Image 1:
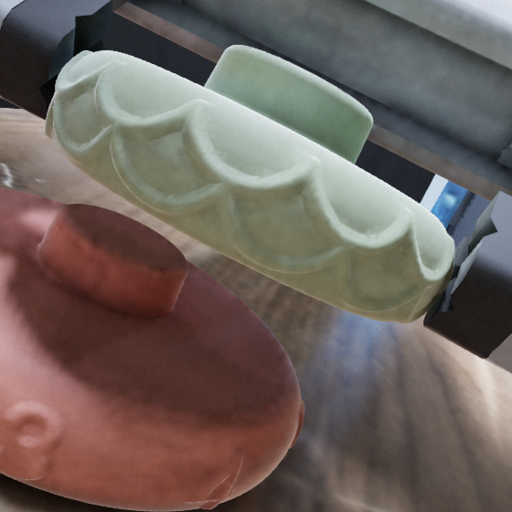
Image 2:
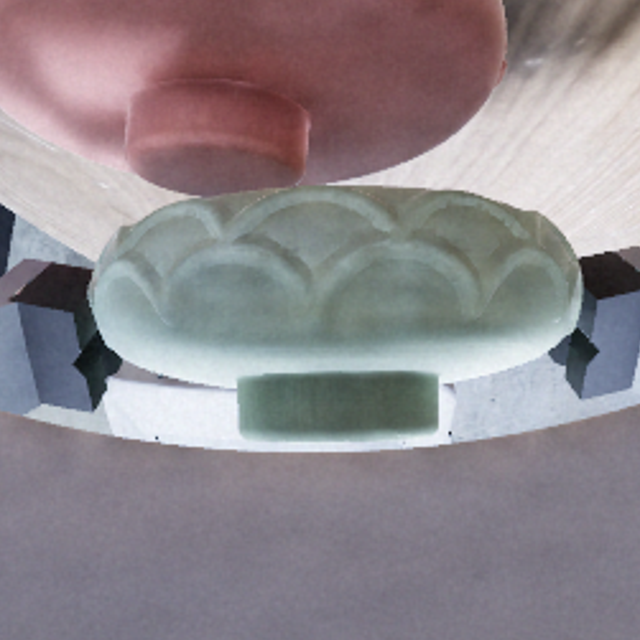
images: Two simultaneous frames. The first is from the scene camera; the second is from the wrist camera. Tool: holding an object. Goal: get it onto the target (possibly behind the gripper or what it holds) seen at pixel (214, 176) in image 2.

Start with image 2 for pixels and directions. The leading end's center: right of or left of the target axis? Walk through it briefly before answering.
Leading end at (334, 264), target at (214, 176)
Gap along the axis ≈ 11.1 mm
Pushed straight on, it lands at (332, 195)
Its miss has a component of 119.0 px right
Scale that way ≈ 6.89 px/mm
Offset = 119.0 / 6.89 = 17.3 mm
Answer: Right
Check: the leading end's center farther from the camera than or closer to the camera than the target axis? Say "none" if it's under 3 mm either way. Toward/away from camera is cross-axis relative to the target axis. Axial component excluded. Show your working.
Image 2: leading end at (334, 264), target at (214, 176)
Image 1: leading end at (223, 232), target at (127, 234)
Let g be the gap along the axis, d the offset away from image 2's camera, and s the offset to the right in image 2
s ≈ 17.3 mm
In image 2 it looks 12.3 mm out along the axis: 0.95 g + 0.31 d - 0.03 s = 12.3
In image 1 it looks 6.8 mm out along the axis: 0.96 g - 0.27 d - 0.1 s = 6.8
Solving: g = 11.0 mm, d = 7.6 mm
Answer: Farther
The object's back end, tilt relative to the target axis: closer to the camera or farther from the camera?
Closer
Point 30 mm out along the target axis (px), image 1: (199, 81)
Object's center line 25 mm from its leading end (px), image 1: (296, 91)
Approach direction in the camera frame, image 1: [-0.44, 0.87, 0.24]
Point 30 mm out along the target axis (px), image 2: (205, 389)
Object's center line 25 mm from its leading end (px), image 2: (338, 430)
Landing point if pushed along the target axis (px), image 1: (193, 291)
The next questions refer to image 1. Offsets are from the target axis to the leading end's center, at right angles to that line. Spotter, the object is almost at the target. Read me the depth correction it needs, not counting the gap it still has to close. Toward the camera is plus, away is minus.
-12.3 mm
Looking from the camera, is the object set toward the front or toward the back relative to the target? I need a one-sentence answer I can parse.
It is set toward the front.
